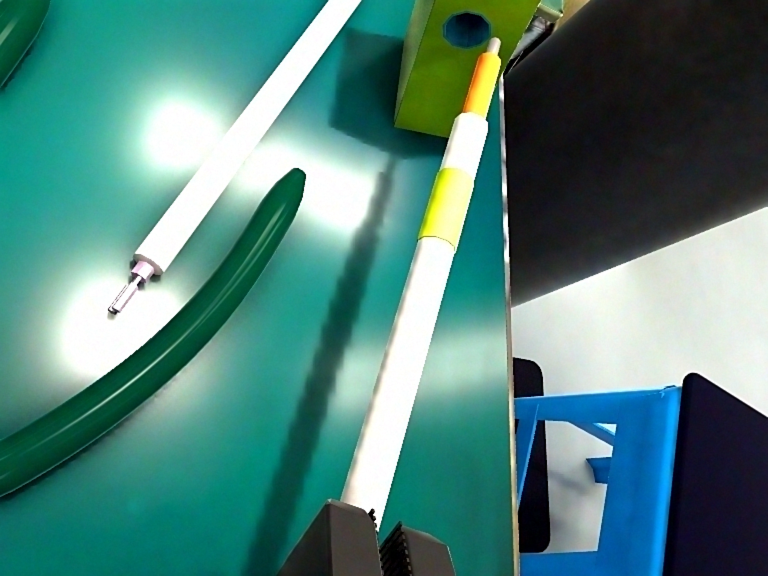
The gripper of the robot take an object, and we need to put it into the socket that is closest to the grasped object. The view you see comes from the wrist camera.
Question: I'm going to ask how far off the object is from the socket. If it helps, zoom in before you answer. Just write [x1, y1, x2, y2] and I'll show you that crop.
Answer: [420, 0, 570, 150]
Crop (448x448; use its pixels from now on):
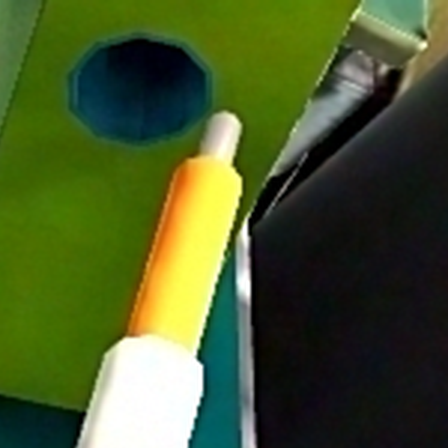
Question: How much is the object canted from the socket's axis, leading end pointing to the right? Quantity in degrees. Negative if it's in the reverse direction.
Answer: +9
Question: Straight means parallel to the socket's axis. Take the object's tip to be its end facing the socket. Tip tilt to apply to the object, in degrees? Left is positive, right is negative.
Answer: +9°
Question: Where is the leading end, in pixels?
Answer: (225, 122)
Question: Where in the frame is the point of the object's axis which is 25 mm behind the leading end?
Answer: (154, 367)
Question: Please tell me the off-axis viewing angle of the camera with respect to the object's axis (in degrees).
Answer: 44°
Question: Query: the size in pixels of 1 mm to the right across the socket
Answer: 12.6
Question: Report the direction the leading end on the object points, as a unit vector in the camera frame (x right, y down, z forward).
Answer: [0.28, -0.88, 0.39]
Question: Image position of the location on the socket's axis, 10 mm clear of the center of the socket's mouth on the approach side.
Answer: (131, 190)
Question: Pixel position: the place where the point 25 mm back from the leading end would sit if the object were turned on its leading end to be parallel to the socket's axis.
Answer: (209, 384)
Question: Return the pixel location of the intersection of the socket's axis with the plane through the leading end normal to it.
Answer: (137, 117)
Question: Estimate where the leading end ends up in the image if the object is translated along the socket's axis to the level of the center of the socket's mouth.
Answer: (226, 96)
